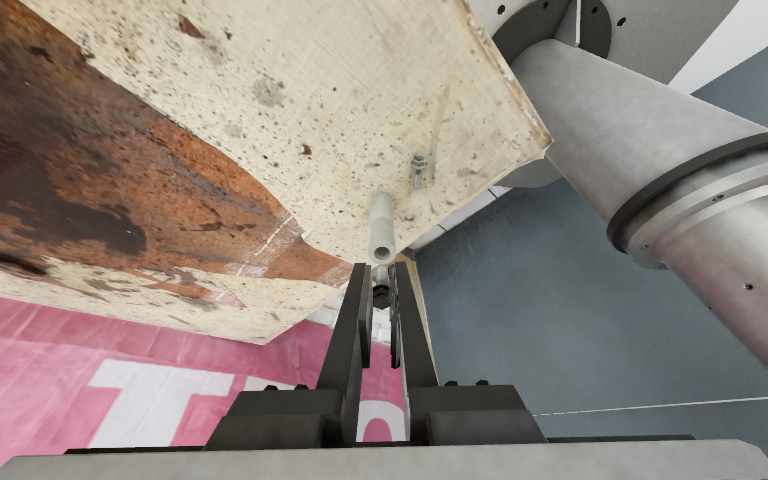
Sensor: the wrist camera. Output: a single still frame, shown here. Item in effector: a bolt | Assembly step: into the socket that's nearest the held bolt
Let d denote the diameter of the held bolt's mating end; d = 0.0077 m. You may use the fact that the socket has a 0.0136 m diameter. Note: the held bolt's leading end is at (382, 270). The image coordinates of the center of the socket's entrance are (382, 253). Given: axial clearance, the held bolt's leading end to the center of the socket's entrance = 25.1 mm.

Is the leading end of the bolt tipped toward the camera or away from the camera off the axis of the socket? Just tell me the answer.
away
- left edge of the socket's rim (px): (374, 253)
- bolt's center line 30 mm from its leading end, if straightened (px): (382, 301)
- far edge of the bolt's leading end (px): (382, 275)
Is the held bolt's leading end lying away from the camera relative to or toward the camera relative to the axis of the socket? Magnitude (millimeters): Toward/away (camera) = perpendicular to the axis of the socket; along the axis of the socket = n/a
toward, 2.9 mm
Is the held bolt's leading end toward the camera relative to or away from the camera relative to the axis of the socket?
toward
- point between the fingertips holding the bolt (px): (381, 284)
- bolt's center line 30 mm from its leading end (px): (381, 294)
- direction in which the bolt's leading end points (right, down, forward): [0.00, -0.38, 0.93]
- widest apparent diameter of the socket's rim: 17 px
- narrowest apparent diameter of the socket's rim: 13 px
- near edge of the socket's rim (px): (382, 246)
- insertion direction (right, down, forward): [-0.01, -0.54, 0.84]
